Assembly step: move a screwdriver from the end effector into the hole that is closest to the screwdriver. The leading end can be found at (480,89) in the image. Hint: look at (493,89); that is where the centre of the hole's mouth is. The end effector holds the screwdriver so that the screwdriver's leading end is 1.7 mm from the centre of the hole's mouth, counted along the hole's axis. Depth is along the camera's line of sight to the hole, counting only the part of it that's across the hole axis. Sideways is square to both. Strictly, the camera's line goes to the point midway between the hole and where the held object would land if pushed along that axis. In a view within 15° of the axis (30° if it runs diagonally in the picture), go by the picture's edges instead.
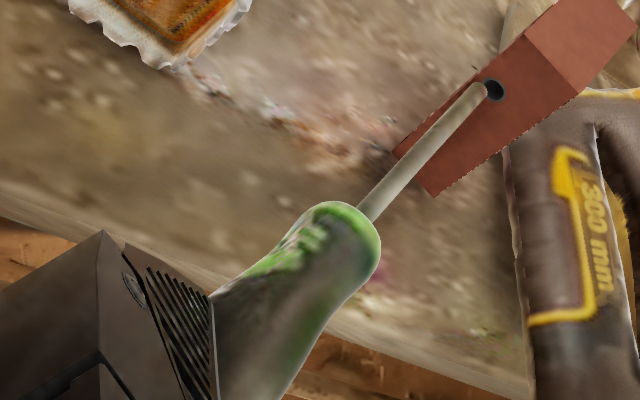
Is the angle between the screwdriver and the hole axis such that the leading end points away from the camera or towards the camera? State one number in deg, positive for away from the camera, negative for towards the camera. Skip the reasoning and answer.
1
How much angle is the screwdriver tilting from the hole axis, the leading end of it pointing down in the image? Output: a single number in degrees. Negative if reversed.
-1
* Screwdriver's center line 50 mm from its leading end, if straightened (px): (386,179)
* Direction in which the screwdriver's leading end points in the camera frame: [0.60, -0.56, 0.58]
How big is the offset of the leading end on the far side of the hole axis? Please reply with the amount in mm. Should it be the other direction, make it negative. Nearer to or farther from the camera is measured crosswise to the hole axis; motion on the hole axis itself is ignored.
2
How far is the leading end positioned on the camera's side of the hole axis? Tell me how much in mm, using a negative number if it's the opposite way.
-2
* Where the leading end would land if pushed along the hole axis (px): (482,86)
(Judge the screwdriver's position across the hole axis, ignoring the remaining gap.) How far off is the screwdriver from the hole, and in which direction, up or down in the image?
3 mm up
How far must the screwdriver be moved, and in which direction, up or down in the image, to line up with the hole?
3 mm down
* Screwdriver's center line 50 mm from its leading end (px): (389,180)
